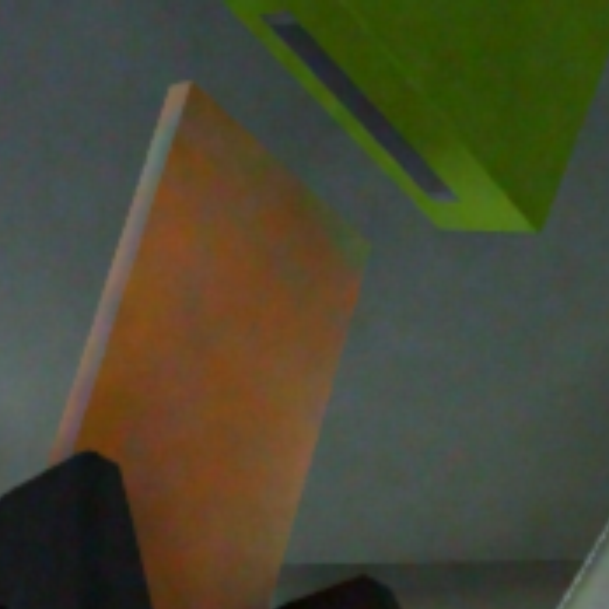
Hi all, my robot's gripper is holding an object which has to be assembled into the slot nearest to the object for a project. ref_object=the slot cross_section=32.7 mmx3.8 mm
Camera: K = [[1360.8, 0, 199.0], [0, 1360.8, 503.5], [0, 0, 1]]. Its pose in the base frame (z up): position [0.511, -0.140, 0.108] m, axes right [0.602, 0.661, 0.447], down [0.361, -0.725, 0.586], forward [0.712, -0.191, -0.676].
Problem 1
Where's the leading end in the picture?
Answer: (278, 169)
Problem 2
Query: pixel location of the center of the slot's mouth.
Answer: (367, 115)
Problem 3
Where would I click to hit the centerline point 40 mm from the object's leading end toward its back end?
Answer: (171, 519)
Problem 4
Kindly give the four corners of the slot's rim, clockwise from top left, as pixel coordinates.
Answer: (269, 25), (297, 22), (453, 193), (426, 193)
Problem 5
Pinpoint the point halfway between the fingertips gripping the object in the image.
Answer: (200, 538)
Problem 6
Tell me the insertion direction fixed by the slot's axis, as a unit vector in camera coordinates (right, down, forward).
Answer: [0.37, -0.92, 0.15]
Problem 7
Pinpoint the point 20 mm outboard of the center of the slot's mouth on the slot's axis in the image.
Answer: (301, 278)
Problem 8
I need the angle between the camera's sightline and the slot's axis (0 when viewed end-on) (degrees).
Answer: 64°
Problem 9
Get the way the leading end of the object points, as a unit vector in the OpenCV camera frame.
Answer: [0.28, -0.93, 0.24]
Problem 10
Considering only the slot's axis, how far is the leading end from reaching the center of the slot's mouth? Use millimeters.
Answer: 11 mm
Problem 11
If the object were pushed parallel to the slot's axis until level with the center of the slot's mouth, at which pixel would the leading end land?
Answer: (314, 82)
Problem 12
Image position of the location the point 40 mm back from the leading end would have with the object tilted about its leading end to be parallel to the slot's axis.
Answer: (135, 514)
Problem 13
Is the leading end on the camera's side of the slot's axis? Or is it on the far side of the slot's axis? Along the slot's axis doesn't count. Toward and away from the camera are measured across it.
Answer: camera's side
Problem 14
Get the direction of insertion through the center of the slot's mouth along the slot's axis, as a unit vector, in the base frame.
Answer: [0.00, 0.88, -0.47]
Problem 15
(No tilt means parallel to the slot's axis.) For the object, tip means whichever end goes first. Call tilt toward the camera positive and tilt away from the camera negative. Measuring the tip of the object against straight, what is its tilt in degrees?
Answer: -6°
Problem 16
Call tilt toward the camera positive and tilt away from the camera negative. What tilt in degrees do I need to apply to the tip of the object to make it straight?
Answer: +6°
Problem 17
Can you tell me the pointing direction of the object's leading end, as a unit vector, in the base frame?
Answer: [0.00, 0.81, -0.58]
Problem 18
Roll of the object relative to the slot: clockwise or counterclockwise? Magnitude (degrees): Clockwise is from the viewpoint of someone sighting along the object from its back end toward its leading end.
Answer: counterclockwise, 3°
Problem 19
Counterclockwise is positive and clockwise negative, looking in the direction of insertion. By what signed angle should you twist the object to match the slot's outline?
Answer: -3°
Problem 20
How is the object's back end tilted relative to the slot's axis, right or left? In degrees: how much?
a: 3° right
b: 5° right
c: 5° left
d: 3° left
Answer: b
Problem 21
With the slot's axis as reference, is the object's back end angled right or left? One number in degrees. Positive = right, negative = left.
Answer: 5
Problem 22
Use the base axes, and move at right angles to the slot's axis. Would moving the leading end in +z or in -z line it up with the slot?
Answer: +z
